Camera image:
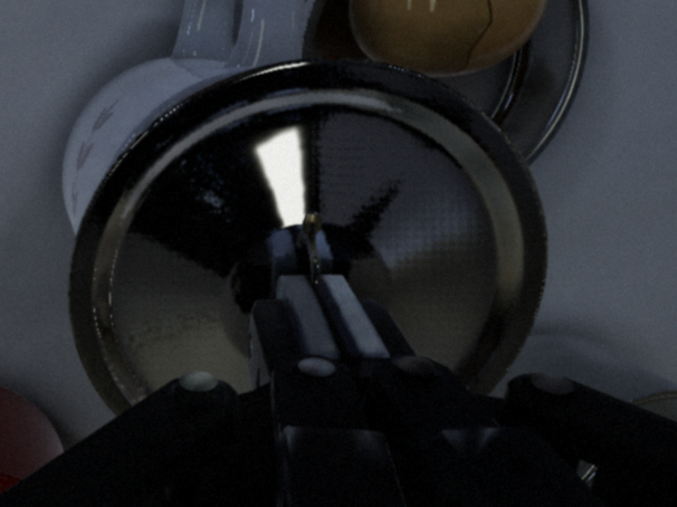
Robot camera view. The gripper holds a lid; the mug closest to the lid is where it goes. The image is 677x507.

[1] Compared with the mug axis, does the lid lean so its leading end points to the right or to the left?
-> Right
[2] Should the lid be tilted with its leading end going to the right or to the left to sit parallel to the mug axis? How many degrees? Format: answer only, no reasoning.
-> 9.4° left
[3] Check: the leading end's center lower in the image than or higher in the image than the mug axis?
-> Lower
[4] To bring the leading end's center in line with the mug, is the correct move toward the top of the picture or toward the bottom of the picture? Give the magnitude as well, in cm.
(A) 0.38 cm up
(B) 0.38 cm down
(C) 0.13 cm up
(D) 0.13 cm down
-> A
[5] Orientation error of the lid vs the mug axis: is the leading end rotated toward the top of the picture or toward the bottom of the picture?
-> Up
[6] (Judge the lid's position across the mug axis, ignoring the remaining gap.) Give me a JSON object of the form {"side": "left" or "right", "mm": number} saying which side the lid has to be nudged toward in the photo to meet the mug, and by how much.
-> {"side": "left", "mm": 1.9}
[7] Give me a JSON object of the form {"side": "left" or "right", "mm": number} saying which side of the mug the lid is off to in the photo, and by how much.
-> {"side": "right", "mm": 1.9}
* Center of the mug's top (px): (255, 243)
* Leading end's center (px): (302, 293)
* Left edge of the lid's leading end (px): (105, 287)
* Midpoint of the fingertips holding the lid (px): (303, 317)
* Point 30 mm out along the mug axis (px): (297, 278)
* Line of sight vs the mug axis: 22.3°
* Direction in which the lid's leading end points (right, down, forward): [0.01, -0.50, 0.87]
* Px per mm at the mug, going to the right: 3.9
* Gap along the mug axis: 2.85 cm
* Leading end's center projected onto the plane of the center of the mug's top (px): (262, 258)
